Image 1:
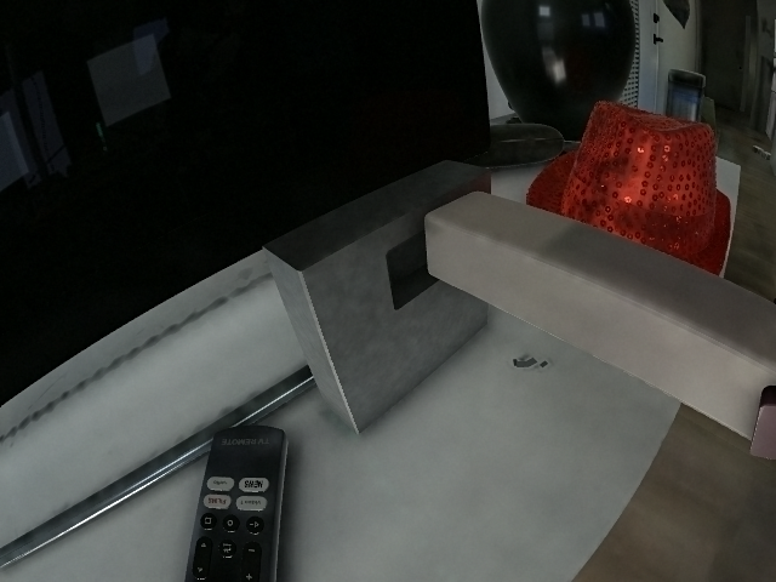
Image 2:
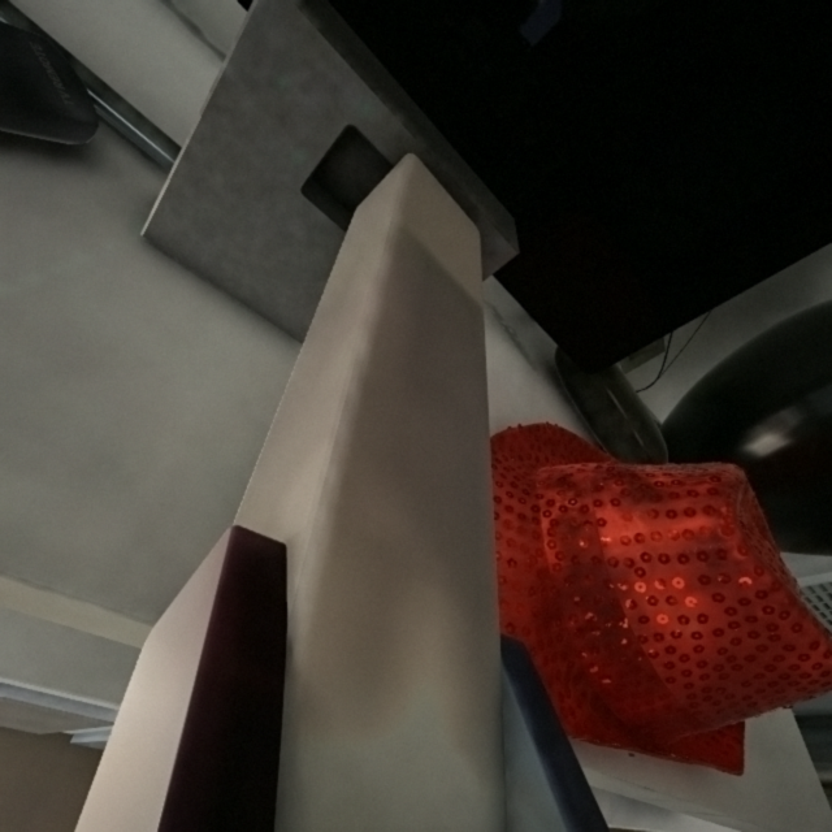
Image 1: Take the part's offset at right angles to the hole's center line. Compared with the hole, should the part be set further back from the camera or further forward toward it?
Further forward
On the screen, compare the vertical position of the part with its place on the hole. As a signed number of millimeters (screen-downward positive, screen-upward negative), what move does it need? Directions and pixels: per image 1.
+16.5 mm
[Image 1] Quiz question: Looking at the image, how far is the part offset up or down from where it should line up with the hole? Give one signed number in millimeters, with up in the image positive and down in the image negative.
+16.5 mm
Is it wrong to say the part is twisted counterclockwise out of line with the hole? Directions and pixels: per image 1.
Yes
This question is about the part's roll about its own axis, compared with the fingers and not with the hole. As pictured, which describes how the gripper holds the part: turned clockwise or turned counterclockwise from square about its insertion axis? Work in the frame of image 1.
It's held turned clockwise from square.
